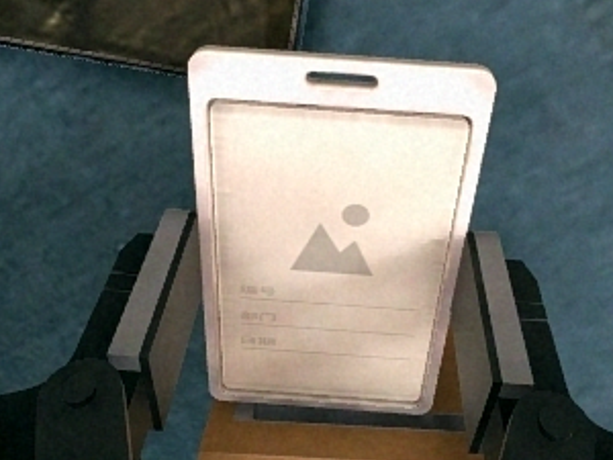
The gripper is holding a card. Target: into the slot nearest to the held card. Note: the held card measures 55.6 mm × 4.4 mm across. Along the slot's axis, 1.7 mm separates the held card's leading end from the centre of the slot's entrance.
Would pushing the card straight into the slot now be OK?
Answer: No. Tilt the card's rear end 9° further from the camera, pivoting on its leading end. Shift the card 11.6 mm to the right and 2.8 mm nearer to the camera. Then slide it straight in.
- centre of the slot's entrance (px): (365, 418)
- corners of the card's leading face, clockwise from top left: (216, 386), (425, 401), (426, 416), (213, 401)
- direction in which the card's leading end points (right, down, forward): [-0.06, 0.87, 0.50]
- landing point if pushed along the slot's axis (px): (320, 406)
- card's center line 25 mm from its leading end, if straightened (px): (323, 319)
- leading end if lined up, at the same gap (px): (366, 412)
